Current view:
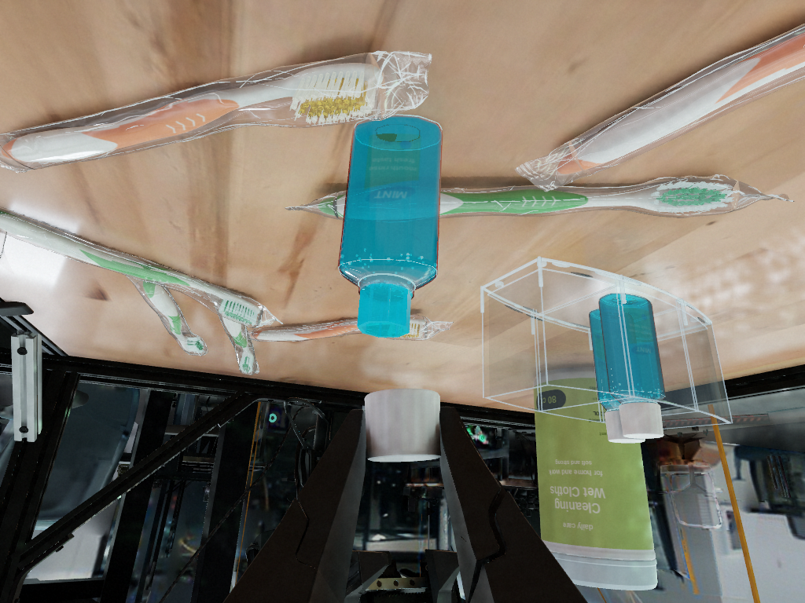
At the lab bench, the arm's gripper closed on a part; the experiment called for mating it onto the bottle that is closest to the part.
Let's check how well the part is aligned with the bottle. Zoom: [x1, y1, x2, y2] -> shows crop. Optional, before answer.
[260, 240, 510, 490]
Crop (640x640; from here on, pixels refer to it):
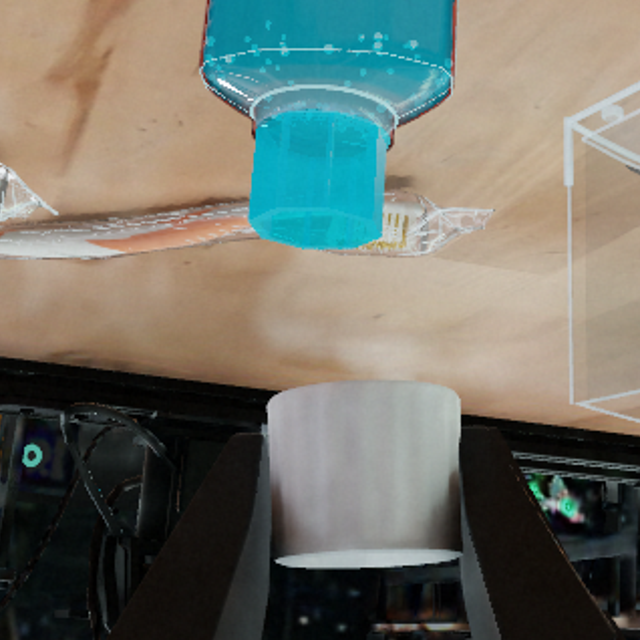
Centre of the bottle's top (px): (315, 229)
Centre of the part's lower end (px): (363, 400)
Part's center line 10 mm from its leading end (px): (366, 485)
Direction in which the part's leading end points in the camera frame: [-0.04, -0.92, 0.39]
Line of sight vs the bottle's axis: 71.4 degrees
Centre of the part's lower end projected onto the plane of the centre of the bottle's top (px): (373, 214)

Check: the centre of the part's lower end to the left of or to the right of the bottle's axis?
Right

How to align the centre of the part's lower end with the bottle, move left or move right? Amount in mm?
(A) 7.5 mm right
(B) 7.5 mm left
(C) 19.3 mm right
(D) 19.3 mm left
B

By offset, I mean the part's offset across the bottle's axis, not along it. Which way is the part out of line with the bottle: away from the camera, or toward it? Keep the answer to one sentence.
It is out of line toward the camera.

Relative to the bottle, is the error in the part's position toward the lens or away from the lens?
Toward the lens

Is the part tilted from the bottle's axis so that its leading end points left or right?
Left

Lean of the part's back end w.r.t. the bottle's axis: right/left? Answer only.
Right
